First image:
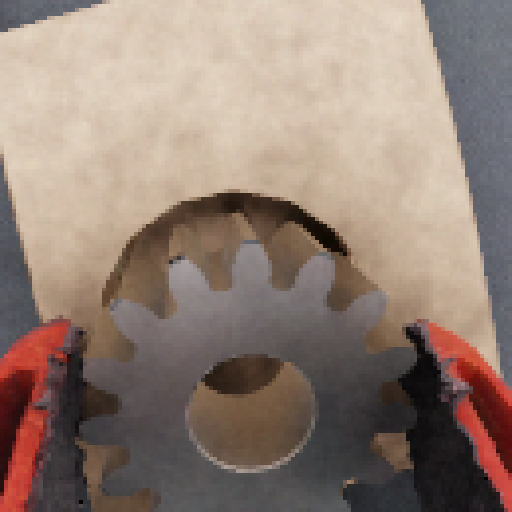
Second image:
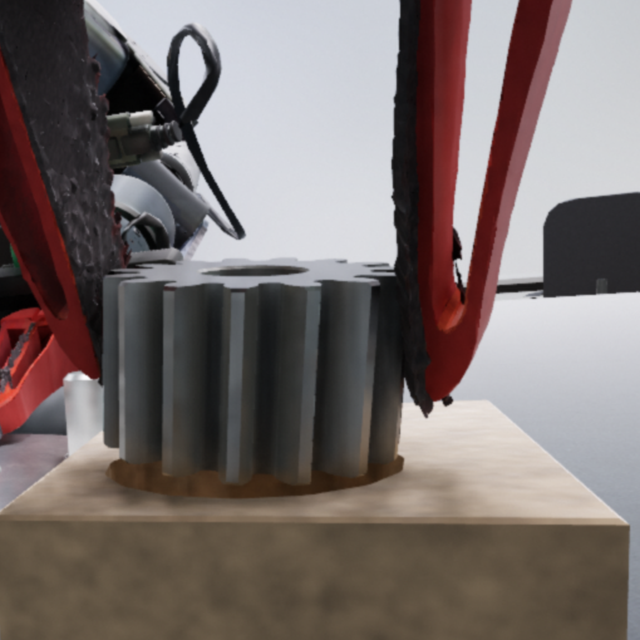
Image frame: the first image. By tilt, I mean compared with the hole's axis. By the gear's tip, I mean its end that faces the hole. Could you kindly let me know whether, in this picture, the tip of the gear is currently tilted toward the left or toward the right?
The tip is tilted toward the left.

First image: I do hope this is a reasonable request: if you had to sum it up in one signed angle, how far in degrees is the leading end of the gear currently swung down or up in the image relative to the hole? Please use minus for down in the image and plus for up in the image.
+4°

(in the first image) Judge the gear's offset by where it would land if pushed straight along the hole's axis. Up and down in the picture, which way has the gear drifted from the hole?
Down
